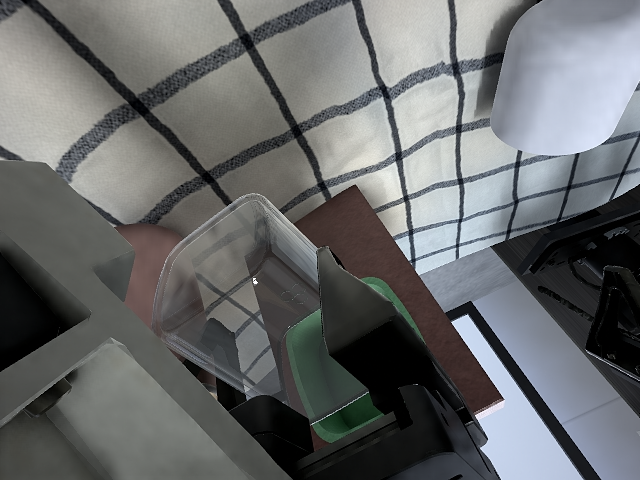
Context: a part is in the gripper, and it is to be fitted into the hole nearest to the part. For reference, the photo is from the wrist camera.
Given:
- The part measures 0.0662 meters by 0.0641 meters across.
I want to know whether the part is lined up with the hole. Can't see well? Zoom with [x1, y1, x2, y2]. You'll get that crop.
[120, 100, 500, 480]
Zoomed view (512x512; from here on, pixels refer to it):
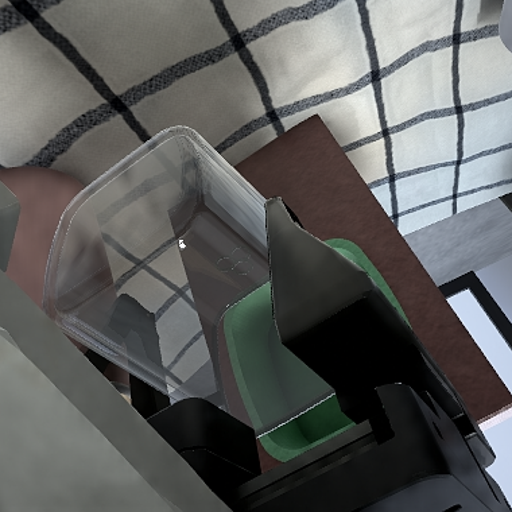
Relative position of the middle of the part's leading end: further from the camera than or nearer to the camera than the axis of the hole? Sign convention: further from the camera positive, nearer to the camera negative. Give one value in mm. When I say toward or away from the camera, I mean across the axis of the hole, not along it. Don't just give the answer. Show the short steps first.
Leading end at [281, 337], hole at [312, 340]
Gap along the axis ≈ 9.6 mm
Pushed straight in, it lands at [290, 342]
Its miss has a component of 19.9 px further from the camera
Scale that way ≈ 2.22 px/mm
Offset = 19.9 / 2.22 = 9.0 mm
Answer: 9.0
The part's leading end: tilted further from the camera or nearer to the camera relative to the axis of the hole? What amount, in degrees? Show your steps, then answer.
If it were straight, the part would be seen about 26° from end-on
It's seen about 40° from end-on
Its back end leans 40 - 26 = 14° further from the camera, so its leading end points nearer to the camera
Answer: 14 degrees nearer
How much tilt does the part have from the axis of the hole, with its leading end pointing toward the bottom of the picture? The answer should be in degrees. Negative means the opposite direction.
8
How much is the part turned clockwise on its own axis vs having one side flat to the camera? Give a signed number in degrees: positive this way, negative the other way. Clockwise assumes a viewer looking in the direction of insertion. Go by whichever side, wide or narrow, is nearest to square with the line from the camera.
29
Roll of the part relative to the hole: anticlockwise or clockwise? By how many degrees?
1 degree anticlockwise
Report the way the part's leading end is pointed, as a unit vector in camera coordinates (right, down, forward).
[0.54, 0.61, 0.59]
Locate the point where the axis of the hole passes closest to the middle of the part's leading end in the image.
[304, 335]
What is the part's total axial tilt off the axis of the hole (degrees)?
16
